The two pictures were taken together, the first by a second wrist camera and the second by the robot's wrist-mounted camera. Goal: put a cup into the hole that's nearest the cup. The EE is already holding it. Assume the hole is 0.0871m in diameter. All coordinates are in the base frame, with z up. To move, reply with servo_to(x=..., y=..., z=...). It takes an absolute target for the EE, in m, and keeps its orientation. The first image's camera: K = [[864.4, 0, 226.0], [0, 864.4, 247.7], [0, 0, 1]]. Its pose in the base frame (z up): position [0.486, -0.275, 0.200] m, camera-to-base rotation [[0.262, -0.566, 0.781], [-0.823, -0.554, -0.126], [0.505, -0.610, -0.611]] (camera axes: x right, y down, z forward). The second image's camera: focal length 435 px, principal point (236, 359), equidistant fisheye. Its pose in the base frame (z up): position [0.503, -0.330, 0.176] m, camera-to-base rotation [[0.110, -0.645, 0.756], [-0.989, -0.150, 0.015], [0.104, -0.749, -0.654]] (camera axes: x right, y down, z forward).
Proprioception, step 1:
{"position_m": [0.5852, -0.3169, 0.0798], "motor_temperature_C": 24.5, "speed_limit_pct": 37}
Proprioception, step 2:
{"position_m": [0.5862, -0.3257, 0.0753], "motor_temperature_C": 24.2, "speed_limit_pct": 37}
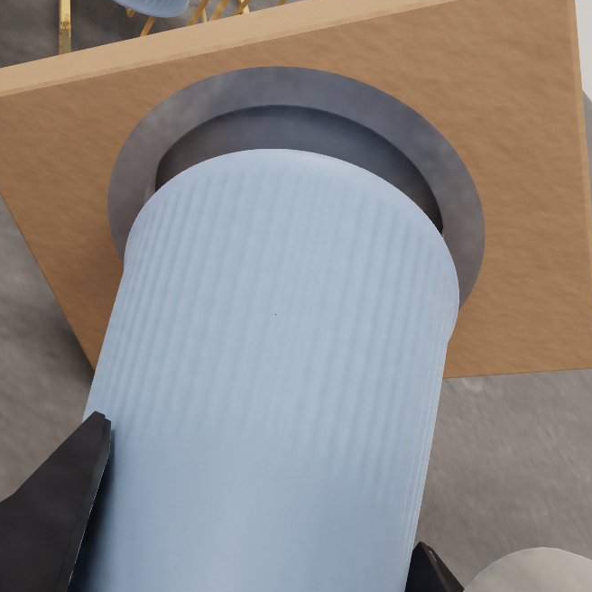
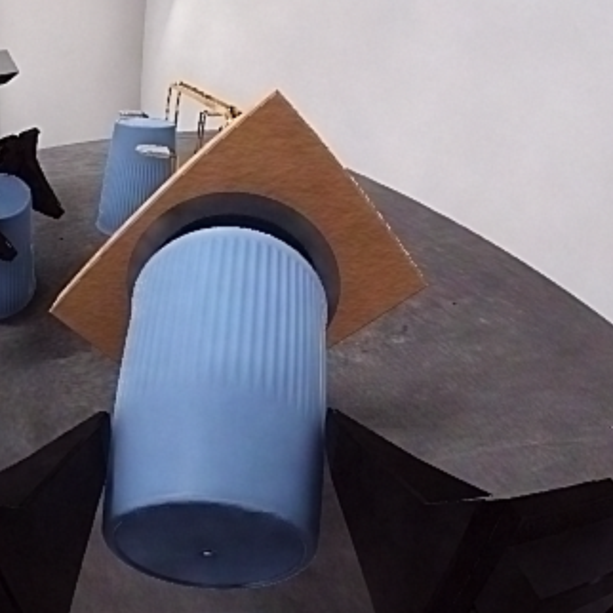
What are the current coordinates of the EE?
[0.5862, -0.3257, 0.0753]
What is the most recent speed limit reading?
37%
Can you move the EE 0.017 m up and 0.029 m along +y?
servo_to(x=0.5862, y=-0.2967, z=0.0923)
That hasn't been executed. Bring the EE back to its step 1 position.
servo_to(x=0.5852, y=-0.3169, z=0.0798)
